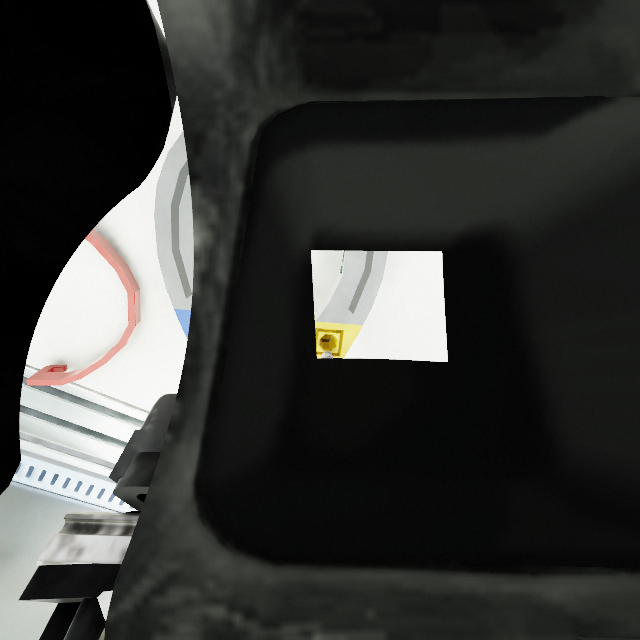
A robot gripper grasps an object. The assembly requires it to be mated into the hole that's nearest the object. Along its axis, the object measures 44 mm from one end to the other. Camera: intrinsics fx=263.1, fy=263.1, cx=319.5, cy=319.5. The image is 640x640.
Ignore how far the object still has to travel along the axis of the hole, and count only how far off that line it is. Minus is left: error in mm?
-2.7 mm
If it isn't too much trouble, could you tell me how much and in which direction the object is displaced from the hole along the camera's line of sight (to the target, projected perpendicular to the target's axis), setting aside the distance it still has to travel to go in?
4.5 mm away from the camera
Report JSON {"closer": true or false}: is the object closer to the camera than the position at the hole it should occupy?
{"closer": false}
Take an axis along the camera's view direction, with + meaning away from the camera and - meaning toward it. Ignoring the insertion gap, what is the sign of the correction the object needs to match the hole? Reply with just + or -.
-
